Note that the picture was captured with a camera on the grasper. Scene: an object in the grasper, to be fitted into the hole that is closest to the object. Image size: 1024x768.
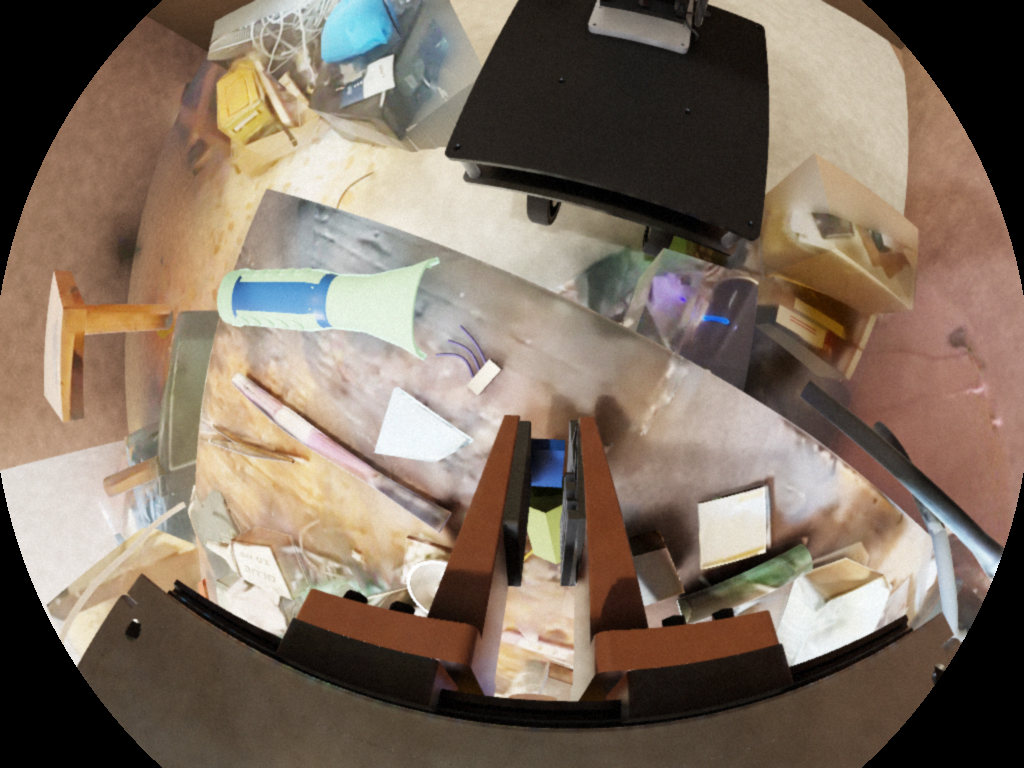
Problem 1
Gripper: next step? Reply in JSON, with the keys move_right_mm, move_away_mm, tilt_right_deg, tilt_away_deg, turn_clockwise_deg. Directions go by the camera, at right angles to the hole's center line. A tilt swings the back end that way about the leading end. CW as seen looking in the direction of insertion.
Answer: {"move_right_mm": -0.3, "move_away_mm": 2.0, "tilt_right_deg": -7, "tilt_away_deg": 13, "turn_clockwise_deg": -2}
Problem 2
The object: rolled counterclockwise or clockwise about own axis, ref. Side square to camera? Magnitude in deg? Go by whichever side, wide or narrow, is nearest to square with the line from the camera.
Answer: Clockwise, 3°
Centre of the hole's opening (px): [546, 491]
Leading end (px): [545, 481]
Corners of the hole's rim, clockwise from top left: [531, 487], [563, 484], [562, 494], [530, 497]
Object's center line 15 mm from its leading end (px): [546, 451]
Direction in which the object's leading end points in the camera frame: [0.06, 0.77, 0.64]
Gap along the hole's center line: 6.2 mm
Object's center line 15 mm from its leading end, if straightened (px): [538, 444]
